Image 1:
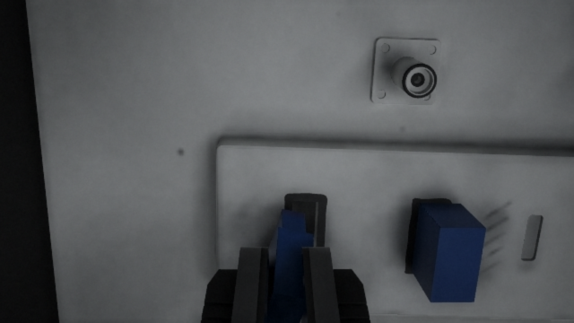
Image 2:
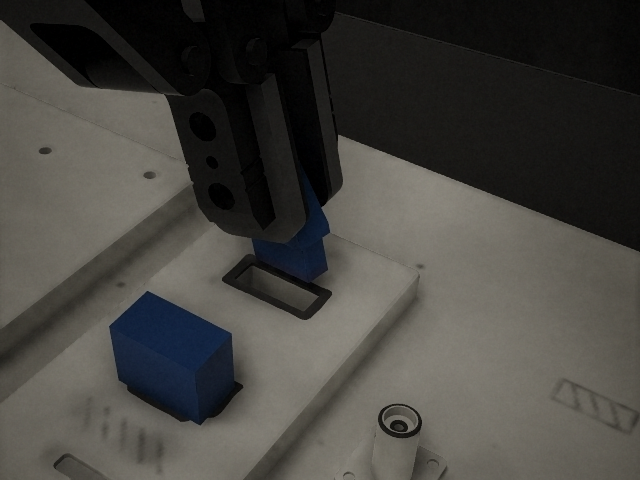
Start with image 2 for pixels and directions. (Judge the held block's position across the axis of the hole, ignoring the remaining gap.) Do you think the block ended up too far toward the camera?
No
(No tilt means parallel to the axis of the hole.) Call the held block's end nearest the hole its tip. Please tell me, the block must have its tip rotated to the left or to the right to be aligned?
To the left.
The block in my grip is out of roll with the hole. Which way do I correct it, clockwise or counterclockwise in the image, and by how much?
Counterclockwise, by 13°.
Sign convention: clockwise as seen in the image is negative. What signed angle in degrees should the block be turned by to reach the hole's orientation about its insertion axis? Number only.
13
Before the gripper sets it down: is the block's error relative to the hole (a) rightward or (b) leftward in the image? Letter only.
a
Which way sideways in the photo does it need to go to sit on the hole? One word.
left
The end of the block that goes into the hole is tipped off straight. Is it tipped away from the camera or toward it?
toward
